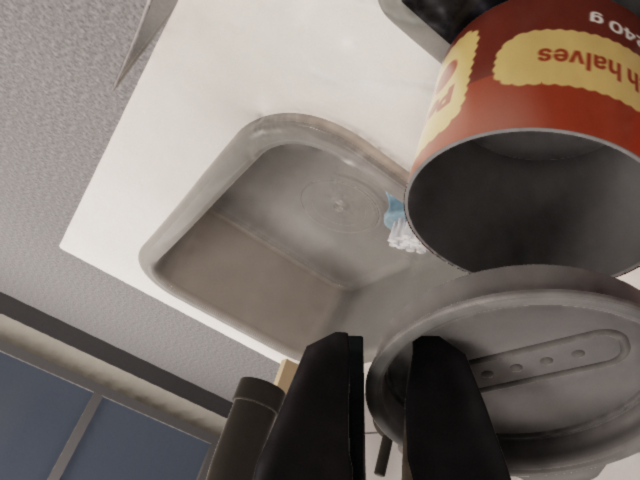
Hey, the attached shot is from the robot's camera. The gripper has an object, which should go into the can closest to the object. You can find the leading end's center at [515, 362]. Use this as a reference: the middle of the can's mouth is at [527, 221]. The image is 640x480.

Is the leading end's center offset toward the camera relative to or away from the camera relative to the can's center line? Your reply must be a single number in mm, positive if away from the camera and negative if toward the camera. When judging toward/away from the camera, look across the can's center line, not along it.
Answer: 1
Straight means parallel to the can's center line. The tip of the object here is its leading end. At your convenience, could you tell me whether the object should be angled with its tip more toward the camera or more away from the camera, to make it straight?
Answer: Toward
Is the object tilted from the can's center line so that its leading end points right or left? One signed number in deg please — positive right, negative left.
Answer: -13.7
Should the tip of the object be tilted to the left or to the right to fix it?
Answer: The tip should be tilted to the right.
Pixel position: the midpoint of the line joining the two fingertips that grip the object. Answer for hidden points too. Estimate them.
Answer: [386, 364]
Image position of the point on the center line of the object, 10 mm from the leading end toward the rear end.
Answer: [523, 401]
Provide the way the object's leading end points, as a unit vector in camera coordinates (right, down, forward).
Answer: [0.10, -0.66, 0.75]
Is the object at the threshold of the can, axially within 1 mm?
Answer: No
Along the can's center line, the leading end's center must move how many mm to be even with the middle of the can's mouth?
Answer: 40 mm
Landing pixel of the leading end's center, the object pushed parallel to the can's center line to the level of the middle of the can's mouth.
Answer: [530, 222]
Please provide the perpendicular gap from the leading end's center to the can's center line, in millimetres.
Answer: 1
